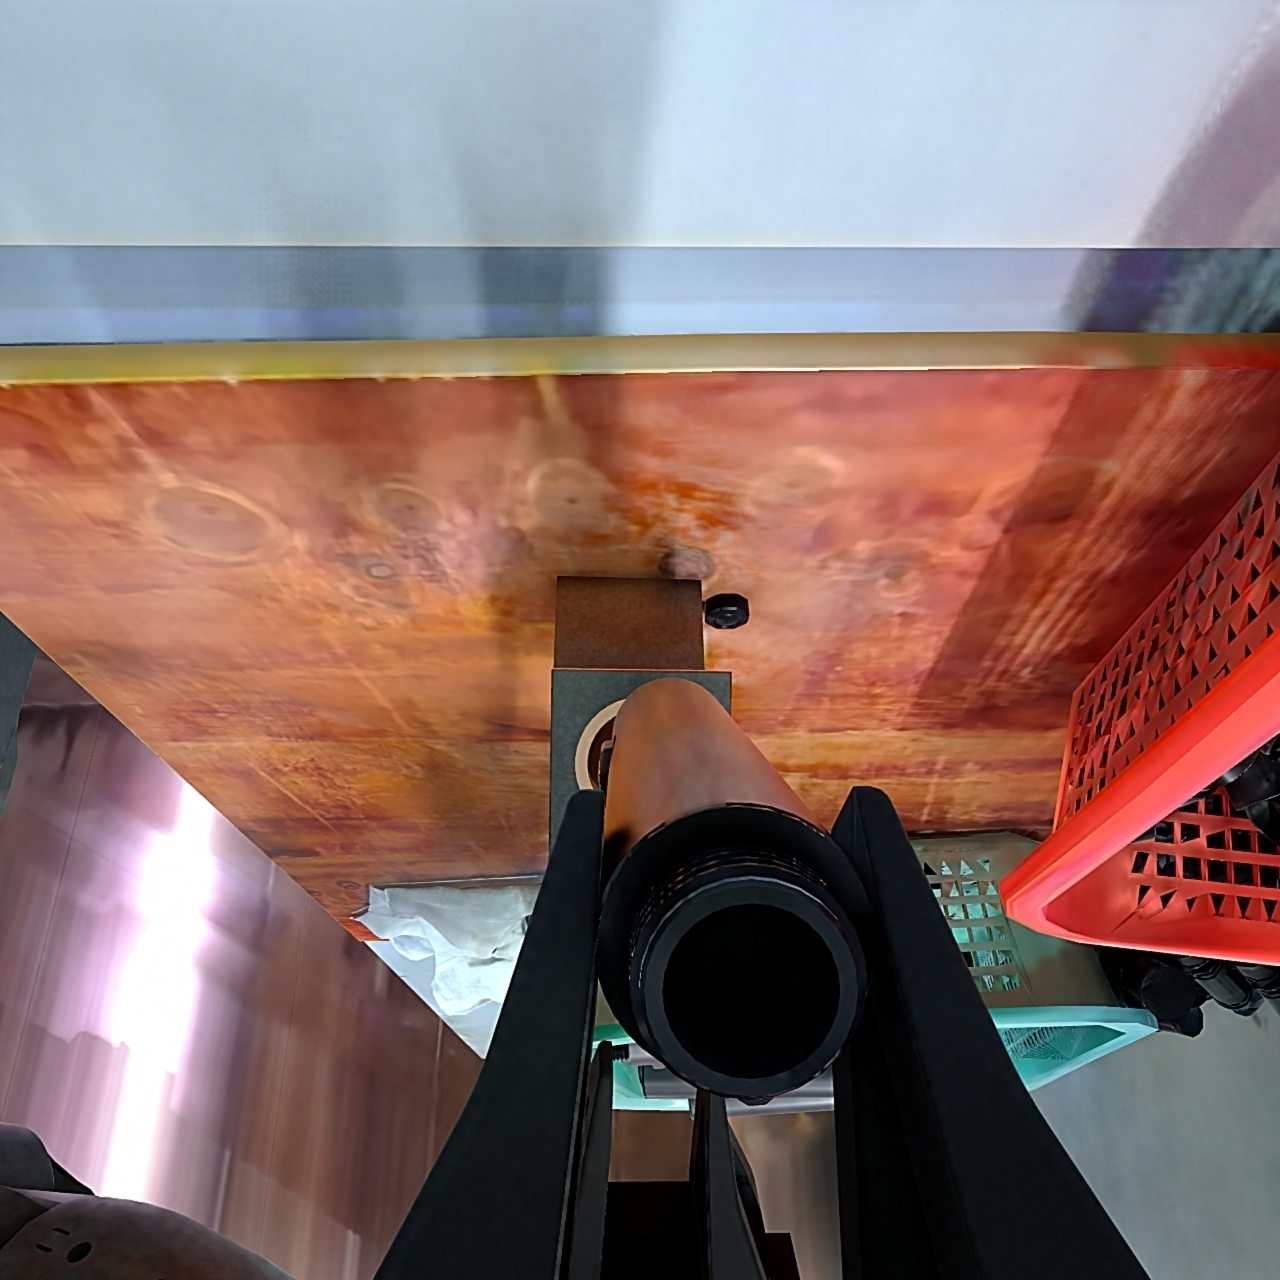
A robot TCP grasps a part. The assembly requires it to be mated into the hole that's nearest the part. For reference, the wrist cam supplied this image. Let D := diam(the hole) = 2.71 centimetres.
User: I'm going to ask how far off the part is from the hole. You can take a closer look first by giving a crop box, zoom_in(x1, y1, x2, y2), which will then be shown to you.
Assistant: zoom_in(470, 590, 810, 930)
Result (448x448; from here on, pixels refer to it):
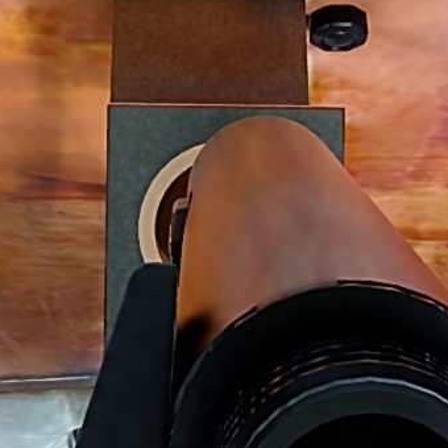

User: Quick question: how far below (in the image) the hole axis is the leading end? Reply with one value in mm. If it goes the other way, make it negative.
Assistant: -8.9

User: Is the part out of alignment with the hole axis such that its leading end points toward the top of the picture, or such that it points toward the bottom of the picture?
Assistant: Up

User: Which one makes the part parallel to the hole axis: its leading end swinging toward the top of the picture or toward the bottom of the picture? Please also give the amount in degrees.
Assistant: Down, 4°

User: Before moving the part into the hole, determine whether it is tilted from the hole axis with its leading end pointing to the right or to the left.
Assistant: Right

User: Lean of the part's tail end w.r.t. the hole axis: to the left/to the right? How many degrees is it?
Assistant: Left, 3°
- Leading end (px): (264, 192)
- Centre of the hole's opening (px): (226, 228)
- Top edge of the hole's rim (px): (226, 156)
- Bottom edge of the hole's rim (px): (226, 301)
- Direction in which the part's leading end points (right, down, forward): [-0.01, -0.05, 1.00]
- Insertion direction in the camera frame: [-0.07, 0.02, 1.00]

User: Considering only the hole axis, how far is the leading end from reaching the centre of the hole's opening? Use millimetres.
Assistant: Can't tell exactly when looking along the axis: about 16 to 44 mm. A look from the side would settle it.
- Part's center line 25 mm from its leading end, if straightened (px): (281, 203)
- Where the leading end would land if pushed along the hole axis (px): (248, 181)
